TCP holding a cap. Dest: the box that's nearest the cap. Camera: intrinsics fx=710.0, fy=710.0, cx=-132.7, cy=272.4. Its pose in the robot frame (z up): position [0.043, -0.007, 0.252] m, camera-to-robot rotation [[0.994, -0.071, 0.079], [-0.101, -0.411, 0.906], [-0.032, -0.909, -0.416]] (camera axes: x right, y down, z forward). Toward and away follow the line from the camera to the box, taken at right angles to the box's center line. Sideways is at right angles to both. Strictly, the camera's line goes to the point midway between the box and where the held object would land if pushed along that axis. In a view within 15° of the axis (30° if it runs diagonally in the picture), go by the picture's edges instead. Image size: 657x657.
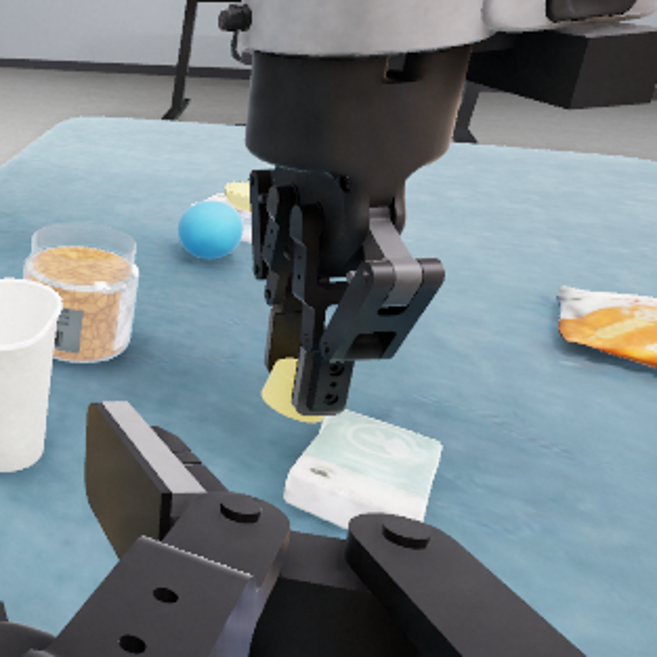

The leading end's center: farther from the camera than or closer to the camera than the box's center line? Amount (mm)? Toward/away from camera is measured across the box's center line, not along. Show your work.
Leading end at [292, 404], box at [370, 455]
Gap along the axis ≈ 7.7 mm
Pushed straight on, it lands at [289, 416]
Its miss has a component of 12.6 px farther from the camera
Scale that way ≈ 1.06 px/mm
Offset = 12.6 / 1.06 = 11.9 mm
Answer: farther, 11.9 mm

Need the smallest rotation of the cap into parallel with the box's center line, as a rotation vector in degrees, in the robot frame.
[-2, -10, 0]

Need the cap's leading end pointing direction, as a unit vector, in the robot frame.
[-0.17, 0.04, -0.98]

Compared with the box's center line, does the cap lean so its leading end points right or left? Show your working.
Leading end at [292, 404]
10 mm back along its center line: [300, 388]
If it were straight, that would be at [296, 388]
The difference has a component of 3.5 px right
At about 2.3 px/mm, that's 3.5 / 2.3 = 1.5 mm
Its top leans asin(1.5 / 10) = 9° that way, so its leading end points left
Answer: left

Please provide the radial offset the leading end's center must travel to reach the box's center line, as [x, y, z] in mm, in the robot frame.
[18.4, -33.9, 0.0]

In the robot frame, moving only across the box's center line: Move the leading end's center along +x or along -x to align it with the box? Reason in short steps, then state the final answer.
Move right ≈ 36.6 mm, along [0.73, -0.69, 0.00]
Move farther from the camera ≈ -11.9 mm, along [0.69, 0.73, 0.00]
x: 36.6 × 0.73 + -11.9 × 0.69 = 18.5 mm
Answer: +x

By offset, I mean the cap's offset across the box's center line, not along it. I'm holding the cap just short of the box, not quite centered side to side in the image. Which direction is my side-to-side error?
Leftward.

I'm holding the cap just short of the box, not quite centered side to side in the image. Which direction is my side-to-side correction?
Rightward.
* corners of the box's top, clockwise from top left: [331, 402], [445, 440], [419, 521], [291, 470]
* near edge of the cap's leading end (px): [287, 417]
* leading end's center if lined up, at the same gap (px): [374, 442]
